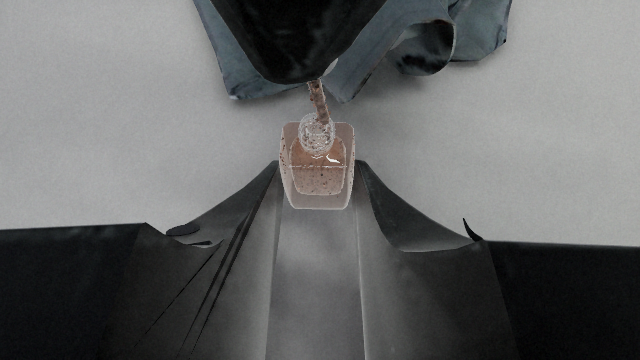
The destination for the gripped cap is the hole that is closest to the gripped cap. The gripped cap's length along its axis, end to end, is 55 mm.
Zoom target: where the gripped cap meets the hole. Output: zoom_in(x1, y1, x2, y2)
zoom_in(260, 50, 360, 150)
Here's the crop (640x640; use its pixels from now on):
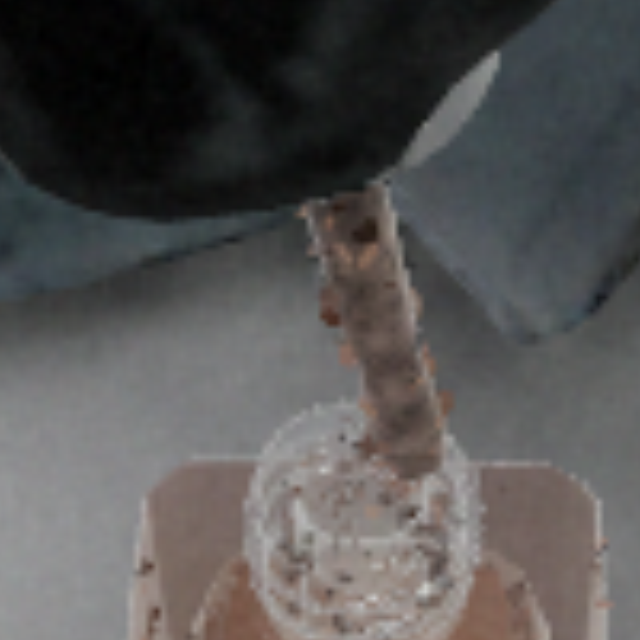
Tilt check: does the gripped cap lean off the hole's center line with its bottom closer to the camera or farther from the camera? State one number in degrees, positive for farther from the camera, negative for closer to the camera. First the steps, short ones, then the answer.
If it were straight, the gripped cap would be seen about 37° from end-on
It's seen about 38° from end-on
Its rear end leans 38 - 37 = 1° farther from the camera, so its bottom points closer to the camera
=> -1
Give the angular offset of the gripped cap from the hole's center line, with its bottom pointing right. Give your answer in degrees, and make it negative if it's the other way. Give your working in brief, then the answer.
Bottom at x=409, y=458
10 mm back along its center line: x=371, y=320
If it were straight, that would be at x=410, y=318
The difference has a component of 39.5 px left
At about 22.95 px/mm, that's 39.5 / 22.95 = 1.7 mm
Its rear end leans asin(1.7 / 10) = 10° that way, so its bottom points right
=> 10
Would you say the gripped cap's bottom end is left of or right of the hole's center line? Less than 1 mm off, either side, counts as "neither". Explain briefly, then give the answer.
Bottom at x=409, y=458, hole at x=360, y=482
Gap along the axis ≈ 2.8 mm
Pushed straight in, it lands at x=408, y=492
Its miss has a component of 47.7 px right
Scale that way ≈ 20.48 px/mm
Offset = 47.7 / 20.48 = 2.3 mm
=> right
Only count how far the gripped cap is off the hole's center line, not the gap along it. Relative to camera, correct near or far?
Far
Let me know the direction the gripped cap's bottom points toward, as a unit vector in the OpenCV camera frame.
[0.17, 0.45, 0.88]
